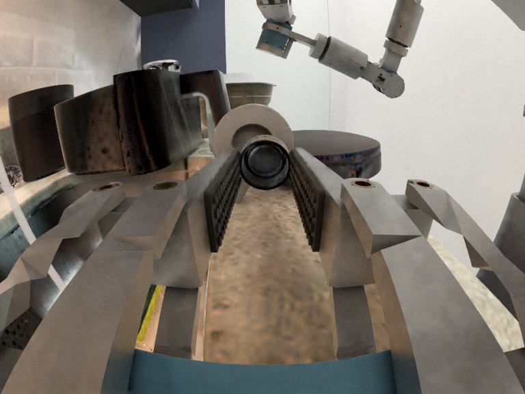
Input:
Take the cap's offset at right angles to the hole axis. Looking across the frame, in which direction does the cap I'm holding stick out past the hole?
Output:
To the right.
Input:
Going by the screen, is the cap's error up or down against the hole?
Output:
The error is down on the screen.
